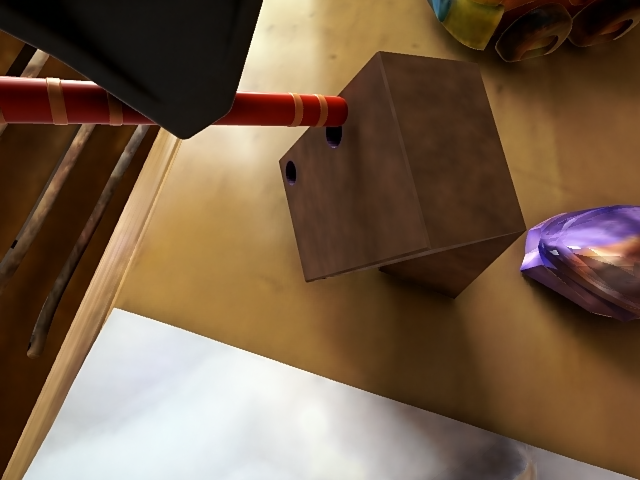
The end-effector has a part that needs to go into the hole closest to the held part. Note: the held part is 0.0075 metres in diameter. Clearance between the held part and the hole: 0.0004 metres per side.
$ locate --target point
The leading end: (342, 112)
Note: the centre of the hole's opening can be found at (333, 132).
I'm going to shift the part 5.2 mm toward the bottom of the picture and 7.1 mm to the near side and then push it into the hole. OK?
No. That move goes the wrong way. Tilt the part's tail end 3° to the far side, pivoting on its leading end. Shift the part 5.2 mm toward the bottom of the picture and 7.1 mm to the far side. Then guide it straight in.
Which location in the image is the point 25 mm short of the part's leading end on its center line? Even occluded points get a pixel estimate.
(250, 108)
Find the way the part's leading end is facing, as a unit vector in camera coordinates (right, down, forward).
[0.84, -0.15, 0.52]
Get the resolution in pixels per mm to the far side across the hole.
1.9
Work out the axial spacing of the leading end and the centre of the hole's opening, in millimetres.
2.0
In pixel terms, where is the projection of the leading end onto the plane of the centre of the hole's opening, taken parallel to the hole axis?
(348, 112)
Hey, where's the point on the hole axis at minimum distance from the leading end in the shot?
(327, 132)
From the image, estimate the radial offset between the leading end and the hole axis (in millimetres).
8.8
